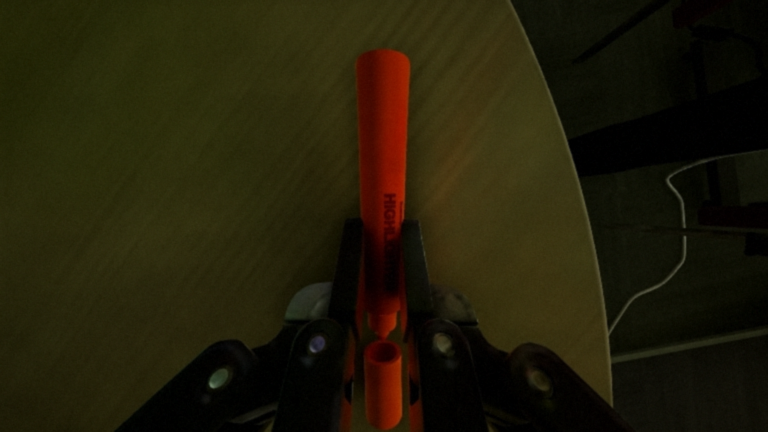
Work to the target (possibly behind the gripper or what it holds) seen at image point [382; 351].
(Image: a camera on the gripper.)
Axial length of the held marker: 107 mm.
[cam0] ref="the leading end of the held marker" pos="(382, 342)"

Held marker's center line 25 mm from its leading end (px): (382, 287)
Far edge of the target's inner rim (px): (382, 342)
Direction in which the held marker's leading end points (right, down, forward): [0.00, 0.98, 0.18]
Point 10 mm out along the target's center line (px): (382, 328)
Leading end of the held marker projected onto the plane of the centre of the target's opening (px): (382, 351)
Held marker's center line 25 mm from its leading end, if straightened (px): (380, 284)
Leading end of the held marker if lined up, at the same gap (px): (382, 342)
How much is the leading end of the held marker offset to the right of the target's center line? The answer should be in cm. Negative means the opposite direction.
-0.01
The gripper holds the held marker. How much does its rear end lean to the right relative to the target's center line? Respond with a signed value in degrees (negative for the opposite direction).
+1
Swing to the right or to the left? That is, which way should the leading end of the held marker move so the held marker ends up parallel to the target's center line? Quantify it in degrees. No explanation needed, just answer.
1 degree right
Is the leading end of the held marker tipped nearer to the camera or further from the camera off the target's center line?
Further
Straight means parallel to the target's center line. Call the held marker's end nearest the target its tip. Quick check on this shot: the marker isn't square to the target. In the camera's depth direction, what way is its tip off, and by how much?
Away from the camera, 7°
